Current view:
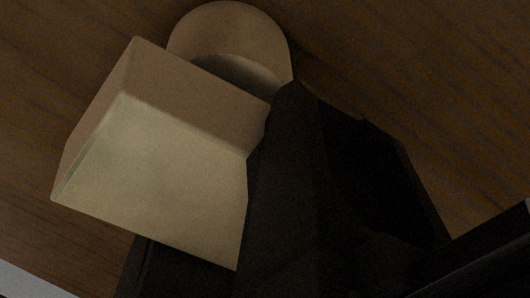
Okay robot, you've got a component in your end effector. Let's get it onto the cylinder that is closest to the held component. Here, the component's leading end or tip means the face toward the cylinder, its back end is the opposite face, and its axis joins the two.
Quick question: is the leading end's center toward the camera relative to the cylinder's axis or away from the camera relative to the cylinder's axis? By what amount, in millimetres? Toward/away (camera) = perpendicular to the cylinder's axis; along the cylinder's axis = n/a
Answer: 3.8 mm away

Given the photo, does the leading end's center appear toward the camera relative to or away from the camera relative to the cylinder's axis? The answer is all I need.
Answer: Away

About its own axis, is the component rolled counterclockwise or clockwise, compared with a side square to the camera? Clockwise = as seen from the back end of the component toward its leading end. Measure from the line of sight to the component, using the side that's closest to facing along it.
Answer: Clockwise

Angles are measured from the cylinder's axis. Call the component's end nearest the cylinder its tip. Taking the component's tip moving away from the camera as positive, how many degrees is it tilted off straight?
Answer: -13.0°

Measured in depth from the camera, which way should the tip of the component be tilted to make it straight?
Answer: Away from the camera

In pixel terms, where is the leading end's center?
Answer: (243, 161)

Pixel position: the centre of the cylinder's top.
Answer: (223, 123)

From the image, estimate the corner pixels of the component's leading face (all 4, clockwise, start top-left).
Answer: (134, 31), (418, 180), (317, 249), (65, 141)

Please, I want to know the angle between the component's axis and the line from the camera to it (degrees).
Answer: 48.0

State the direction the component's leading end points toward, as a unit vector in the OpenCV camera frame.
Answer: [0.07, -0.76, 0.65]

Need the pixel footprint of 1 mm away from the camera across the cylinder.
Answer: 4.3

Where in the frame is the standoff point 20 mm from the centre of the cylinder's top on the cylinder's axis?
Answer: (219, 184)

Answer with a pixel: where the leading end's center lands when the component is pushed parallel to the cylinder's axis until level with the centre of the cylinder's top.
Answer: (243, 140)
